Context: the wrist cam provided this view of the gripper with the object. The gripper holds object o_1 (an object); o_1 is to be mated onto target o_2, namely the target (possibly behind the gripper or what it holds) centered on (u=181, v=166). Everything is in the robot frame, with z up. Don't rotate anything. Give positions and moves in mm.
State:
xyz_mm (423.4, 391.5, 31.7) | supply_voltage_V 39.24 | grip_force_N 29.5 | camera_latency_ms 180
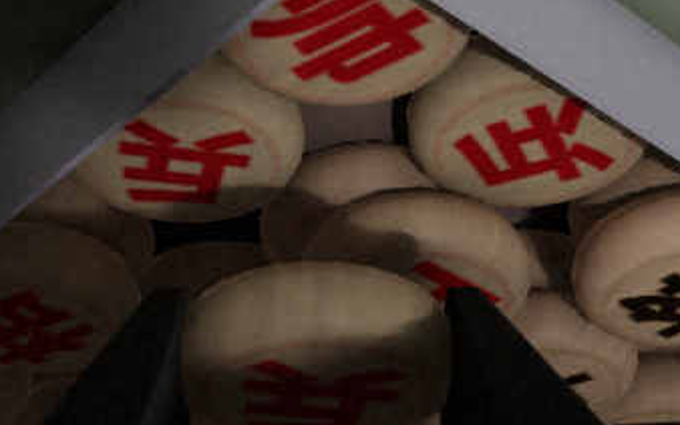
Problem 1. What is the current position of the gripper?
(423.4, 391.5, 31.7)
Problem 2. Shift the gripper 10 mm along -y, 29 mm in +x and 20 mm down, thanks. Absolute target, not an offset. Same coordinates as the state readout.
(452.4, 381.5, 11.7)
